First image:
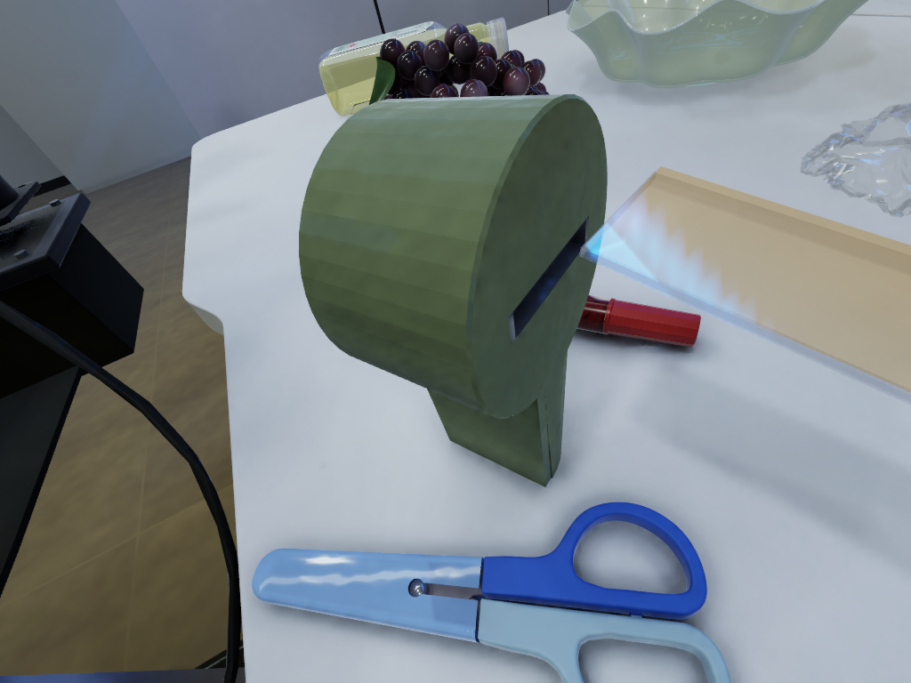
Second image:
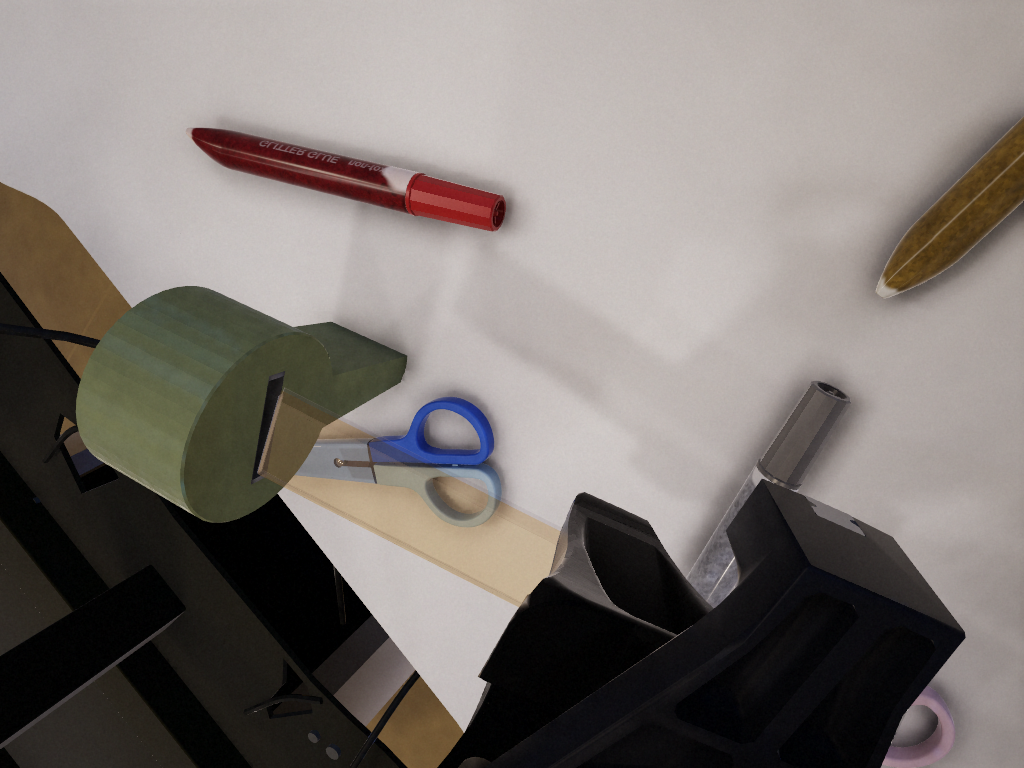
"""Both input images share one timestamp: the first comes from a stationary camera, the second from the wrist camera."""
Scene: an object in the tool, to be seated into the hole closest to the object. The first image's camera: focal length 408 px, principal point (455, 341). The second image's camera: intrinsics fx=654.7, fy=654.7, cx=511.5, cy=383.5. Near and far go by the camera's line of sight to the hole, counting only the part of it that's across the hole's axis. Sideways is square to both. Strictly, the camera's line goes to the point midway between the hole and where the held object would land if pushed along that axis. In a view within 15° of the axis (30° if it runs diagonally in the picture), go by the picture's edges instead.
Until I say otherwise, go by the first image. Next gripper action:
Tilt the object's back end 13.4° toward the top of the picture, pivoting on its leading end. Twist it 4.2° clockwise, as seen from its back end. Shift the object 13 mm toward the bottom of the picture. Then guide it straight in.

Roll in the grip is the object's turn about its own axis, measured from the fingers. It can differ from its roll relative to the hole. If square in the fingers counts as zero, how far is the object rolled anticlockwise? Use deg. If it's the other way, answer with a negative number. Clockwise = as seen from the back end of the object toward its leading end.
4.5
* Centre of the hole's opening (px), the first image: (553, 274)
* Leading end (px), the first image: (622, 207)
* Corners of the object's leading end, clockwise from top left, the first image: (659, 165), (656, 174), (578, 255), (580, 247)
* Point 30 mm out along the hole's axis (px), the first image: (734, 311)
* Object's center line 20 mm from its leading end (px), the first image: (744, 253)
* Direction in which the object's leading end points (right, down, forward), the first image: [-0.76, -0.49, 0.43]
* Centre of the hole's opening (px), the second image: (267, 428)
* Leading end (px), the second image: (269, 431)
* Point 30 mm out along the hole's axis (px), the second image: (352, 473)
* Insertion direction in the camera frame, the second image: [-0.88, -0.39, 0.26]
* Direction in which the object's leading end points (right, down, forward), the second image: [-0.89, -0.45, 0.04]
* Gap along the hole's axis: 9 mm
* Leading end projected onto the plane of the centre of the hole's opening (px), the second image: (242, 417)
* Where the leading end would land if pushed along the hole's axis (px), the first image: (570, 201)
